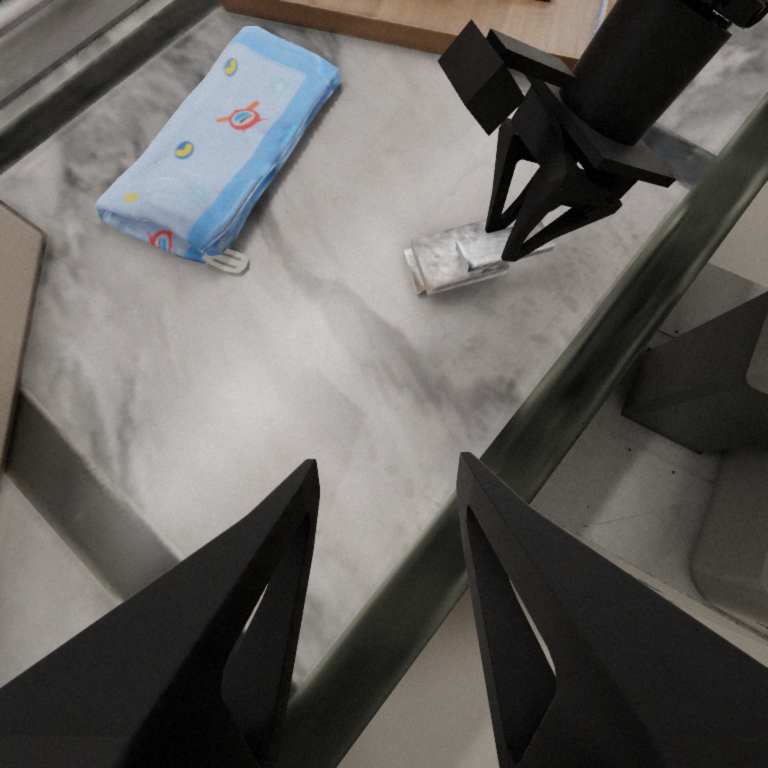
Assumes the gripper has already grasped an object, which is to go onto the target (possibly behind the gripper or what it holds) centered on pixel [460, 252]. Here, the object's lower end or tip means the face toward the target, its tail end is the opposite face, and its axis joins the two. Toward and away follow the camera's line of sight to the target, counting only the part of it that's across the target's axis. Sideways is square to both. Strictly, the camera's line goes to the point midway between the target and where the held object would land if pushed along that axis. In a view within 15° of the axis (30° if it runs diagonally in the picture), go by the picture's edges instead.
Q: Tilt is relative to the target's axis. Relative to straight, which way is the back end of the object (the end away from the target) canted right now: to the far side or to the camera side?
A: Far side
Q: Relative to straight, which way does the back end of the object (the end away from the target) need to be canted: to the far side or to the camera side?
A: Camera side
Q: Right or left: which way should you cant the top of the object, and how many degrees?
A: Right, 6.3 degrees
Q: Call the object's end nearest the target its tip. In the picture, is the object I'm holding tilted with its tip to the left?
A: No
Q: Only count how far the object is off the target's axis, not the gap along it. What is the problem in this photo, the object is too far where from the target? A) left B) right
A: B
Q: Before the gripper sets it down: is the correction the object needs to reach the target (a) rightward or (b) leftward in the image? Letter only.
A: b
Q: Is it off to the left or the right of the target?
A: right
